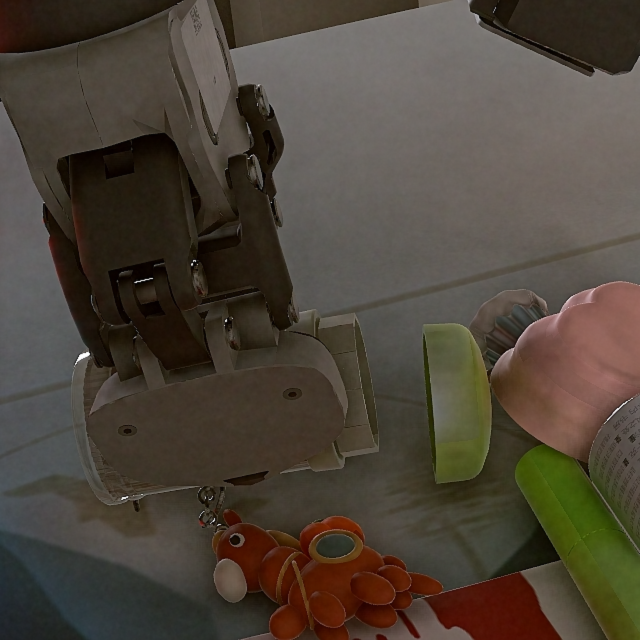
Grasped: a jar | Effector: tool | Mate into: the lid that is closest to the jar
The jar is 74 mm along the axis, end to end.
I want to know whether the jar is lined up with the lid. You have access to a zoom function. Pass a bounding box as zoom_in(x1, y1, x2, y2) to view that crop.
zoom_in(250, 190, 560, 500)
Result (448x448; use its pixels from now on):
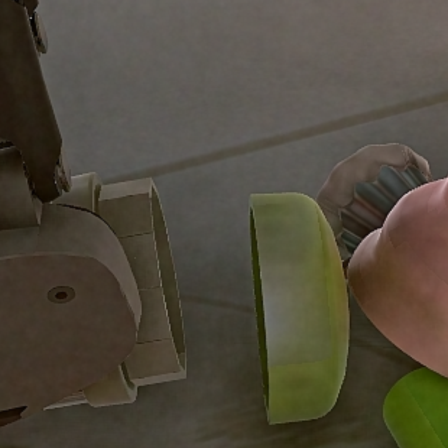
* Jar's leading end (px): (168, 277)
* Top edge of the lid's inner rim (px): (250, 206)
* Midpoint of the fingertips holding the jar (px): (17, 356)
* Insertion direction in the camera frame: [1.00, -0.08, -0.04]
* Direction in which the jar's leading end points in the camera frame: [0.98, -0.17, -0.11]
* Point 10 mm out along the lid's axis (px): (206, 313)
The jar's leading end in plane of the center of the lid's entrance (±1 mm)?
No
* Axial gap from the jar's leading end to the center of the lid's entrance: 16 mm
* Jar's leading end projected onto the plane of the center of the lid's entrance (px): (258, 270)
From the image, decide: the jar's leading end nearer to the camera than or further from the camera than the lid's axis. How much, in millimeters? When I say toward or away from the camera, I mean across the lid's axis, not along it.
Unclear from this view: somewhere between 24 mm nearer and 5 mm further. I'd look again from closer, or from another side.
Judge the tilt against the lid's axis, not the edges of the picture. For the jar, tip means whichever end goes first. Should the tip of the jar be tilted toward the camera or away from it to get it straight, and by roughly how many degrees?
Away from the camera, 4.0°
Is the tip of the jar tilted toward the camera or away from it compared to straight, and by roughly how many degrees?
Toward the camera, 4.0°
